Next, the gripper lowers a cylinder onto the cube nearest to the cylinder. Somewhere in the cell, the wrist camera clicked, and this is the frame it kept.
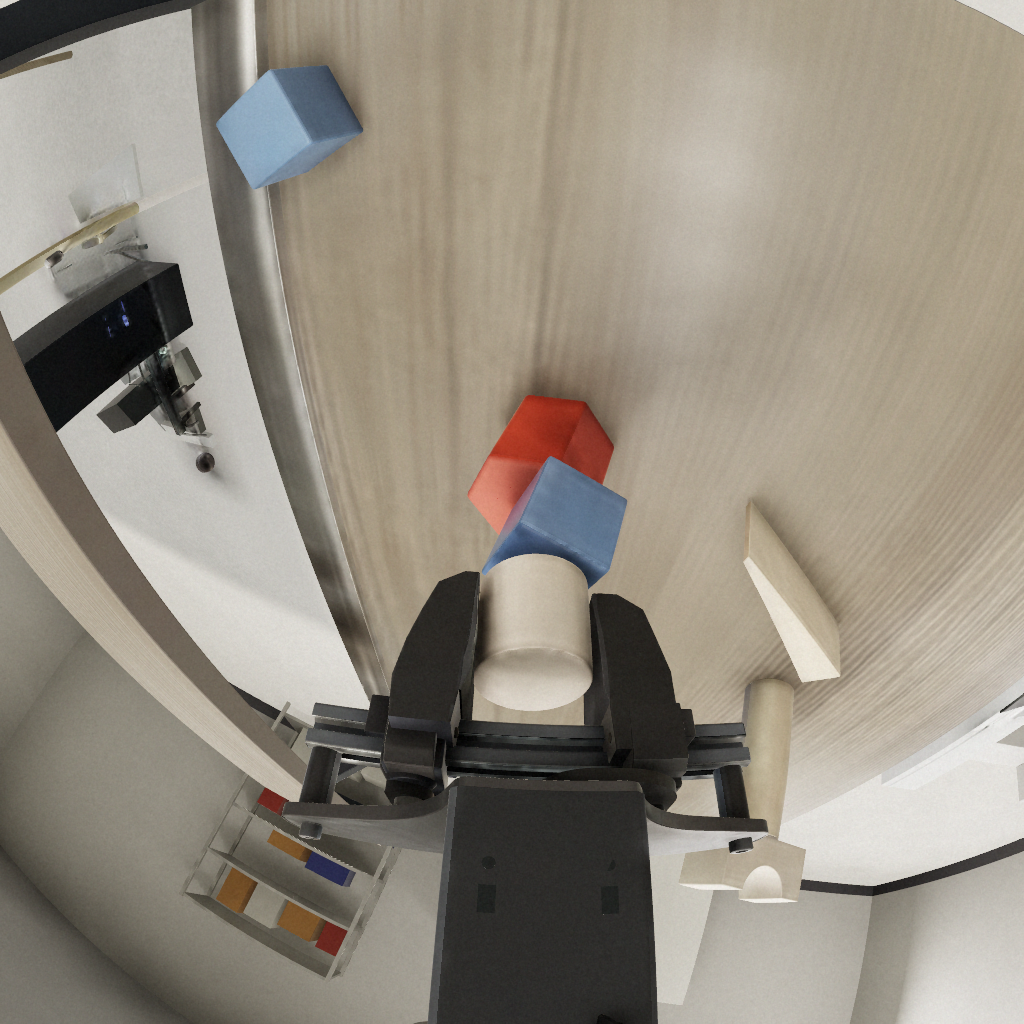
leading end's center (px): x=534, y=591
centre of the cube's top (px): x=540, y=573
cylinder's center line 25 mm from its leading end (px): x=533, y=667
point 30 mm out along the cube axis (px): x=505, y=662
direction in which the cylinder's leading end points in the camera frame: [0.03, -0.65, 0.76]
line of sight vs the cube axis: 53°
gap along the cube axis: 6.6 mm
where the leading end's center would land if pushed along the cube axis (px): x=541, y=573

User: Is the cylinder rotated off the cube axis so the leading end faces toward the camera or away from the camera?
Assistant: away

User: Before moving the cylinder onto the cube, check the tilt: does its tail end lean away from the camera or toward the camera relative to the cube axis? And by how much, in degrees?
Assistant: toward, 8°

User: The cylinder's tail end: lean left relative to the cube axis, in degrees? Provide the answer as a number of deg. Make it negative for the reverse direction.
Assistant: -16
